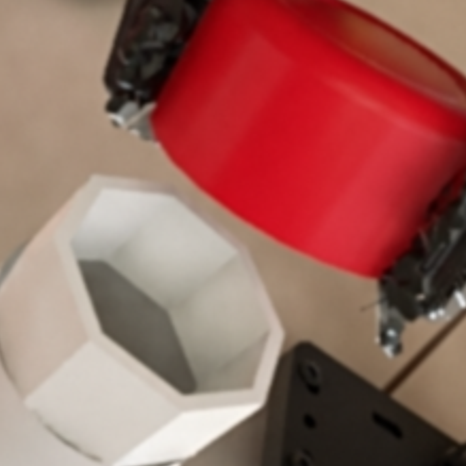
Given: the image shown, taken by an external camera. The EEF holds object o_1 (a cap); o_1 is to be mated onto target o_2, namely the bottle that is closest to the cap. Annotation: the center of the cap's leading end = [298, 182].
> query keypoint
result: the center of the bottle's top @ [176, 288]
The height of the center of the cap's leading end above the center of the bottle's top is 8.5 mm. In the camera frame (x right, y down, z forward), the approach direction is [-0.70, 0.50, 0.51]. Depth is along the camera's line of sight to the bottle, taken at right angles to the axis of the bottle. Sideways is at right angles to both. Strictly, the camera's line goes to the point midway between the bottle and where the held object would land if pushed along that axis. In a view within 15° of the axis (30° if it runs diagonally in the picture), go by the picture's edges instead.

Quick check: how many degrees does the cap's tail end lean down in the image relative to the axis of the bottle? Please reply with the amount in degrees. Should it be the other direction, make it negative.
-19
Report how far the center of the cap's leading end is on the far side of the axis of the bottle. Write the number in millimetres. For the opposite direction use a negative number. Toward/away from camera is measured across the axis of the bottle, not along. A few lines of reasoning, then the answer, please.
Leading end at [298, 182], bottle at [176, 288]
Gap along the axis ≈ 8.5 mm
Pushed straight on, it lands at [238, 233]
Its miss has a component of 82.4 px away from the camera
Scale that way ≈ 6.59 px/mm
Offset = 82.4 / 6.59 = 12.5 mm
=> 12.5
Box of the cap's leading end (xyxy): [148, 96, 438, 283]
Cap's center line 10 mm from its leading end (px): [353, 88]
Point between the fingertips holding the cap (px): [261, 219]
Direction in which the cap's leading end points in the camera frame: [-0.50, 0.78, 0.39]
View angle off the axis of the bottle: 52°
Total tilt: 21°
